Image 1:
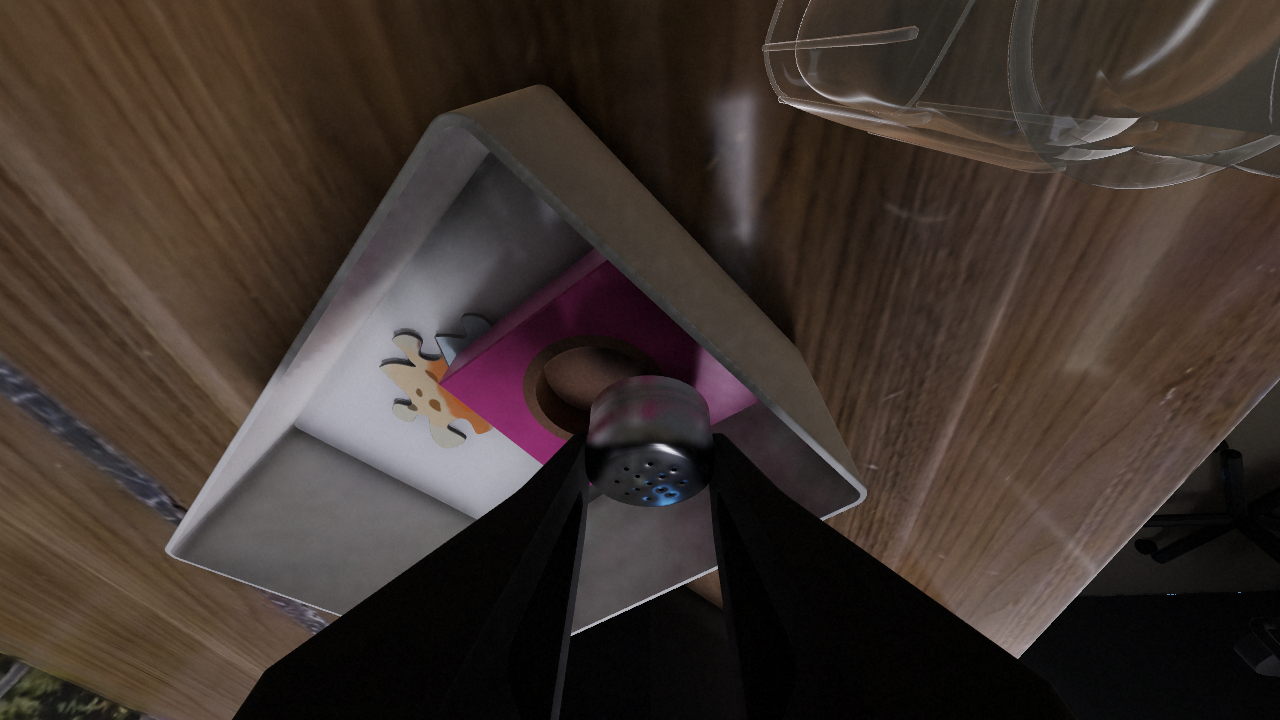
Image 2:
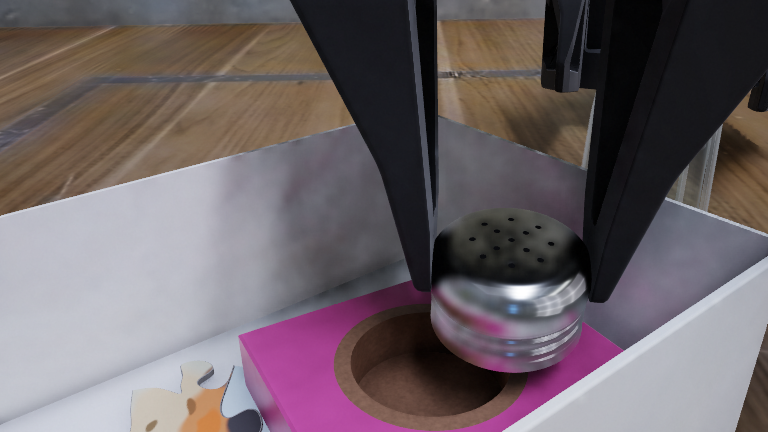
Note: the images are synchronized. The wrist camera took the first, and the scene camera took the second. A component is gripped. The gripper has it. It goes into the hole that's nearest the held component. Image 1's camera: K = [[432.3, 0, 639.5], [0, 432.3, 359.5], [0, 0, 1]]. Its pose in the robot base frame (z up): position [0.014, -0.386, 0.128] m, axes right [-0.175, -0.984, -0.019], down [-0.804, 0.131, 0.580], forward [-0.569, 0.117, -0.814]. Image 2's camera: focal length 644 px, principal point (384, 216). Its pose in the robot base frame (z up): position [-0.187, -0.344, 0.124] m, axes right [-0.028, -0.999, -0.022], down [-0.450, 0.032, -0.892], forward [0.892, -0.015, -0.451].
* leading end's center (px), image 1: (649, 416)
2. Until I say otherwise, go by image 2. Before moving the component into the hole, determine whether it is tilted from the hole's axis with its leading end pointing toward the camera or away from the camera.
away
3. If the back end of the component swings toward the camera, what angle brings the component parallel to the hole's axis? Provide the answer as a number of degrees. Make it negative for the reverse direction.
-8
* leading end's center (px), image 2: (504, 316)
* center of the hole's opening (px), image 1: (596, 396)
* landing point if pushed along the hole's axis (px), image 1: (649, 390)
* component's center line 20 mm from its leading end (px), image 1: (649, 479)
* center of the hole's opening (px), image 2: (430, 358)
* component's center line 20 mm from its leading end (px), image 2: (511, 245)
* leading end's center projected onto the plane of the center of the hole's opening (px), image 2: (501, 357)
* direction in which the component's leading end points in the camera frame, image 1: [0.02, -0.68, 0.73]
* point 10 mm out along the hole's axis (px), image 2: (430, 323)
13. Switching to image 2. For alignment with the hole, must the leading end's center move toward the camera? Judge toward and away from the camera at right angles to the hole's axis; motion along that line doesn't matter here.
yes
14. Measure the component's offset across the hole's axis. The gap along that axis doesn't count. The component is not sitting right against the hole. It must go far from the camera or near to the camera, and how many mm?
Near to the camera, by 2.5 mm.
